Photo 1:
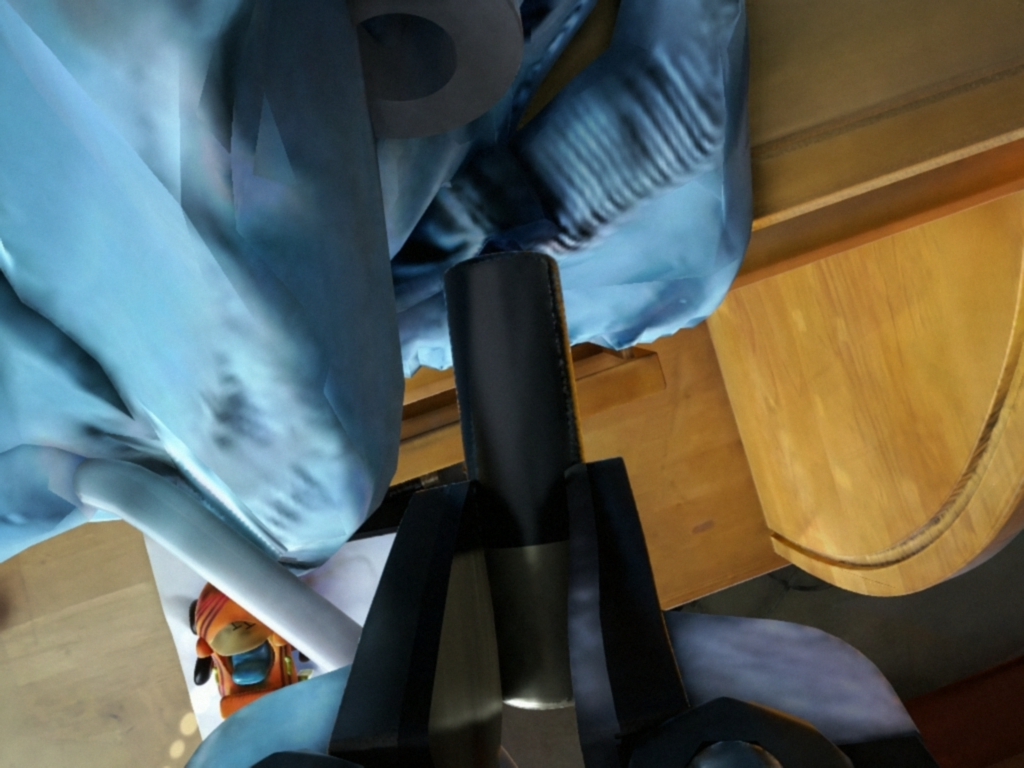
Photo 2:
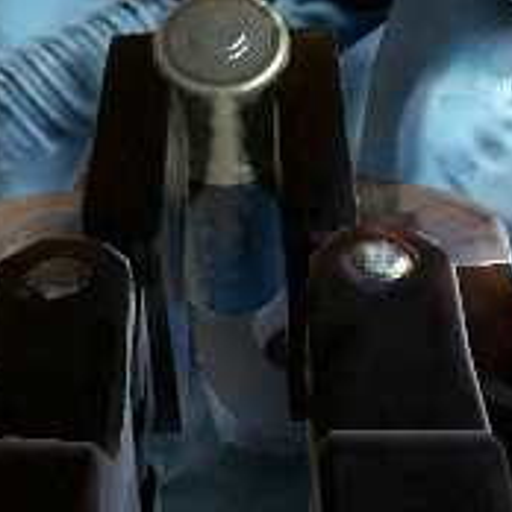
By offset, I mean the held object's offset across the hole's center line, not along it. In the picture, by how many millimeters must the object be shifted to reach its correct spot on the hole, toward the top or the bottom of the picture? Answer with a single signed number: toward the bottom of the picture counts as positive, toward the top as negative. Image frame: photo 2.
-1.2 mm

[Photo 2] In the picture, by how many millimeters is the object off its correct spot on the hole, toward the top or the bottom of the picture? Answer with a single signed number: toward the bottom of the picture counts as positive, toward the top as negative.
+1.2 mm

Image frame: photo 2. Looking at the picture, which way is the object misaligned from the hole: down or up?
Down

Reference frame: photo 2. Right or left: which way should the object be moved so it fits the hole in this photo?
right

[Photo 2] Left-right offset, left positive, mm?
10.0 mm

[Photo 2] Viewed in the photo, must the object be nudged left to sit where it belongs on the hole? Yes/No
No

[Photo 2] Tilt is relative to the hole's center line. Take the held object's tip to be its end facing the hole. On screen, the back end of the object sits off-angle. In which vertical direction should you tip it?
Down
